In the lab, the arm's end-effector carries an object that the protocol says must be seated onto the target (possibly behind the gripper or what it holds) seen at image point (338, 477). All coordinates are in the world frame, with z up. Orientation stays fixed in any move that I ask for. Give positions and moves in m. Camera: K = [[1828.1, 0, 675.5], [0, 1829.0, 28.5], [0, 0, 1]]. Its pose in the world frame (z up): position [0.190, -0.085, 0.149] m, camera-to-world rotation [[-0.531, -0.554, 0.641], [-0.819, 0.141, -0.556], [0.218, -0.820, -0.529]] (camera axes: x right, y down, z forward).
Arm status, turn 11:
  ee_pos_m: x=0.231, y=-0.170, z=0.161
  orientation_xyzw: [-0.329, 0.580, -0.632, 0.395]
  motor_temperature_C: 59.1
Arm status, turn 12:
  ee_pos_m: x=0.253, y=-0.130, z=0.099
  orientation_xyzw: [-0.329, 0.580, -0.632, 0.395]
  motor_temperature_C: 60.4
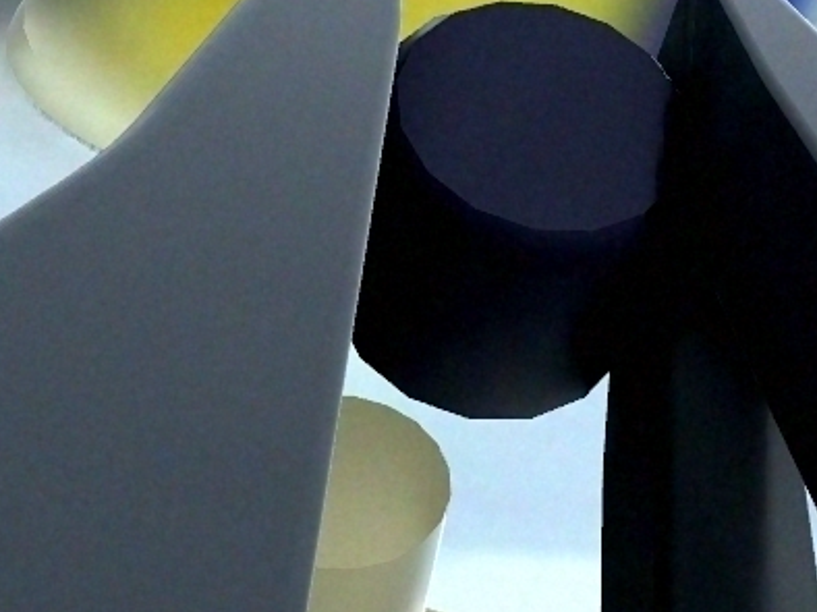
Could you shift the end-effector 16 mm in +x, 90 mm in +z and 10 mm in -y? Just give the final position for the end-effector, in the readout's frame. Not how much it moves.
x=0.269, y=-0.140, z=0.189
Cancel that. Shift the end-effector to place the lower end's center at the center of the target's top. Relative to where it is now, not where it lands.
x=0.000, y=0.006, z=-0.011
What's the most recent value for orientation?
[-0.329, 0.580, -0.632, 0.395]
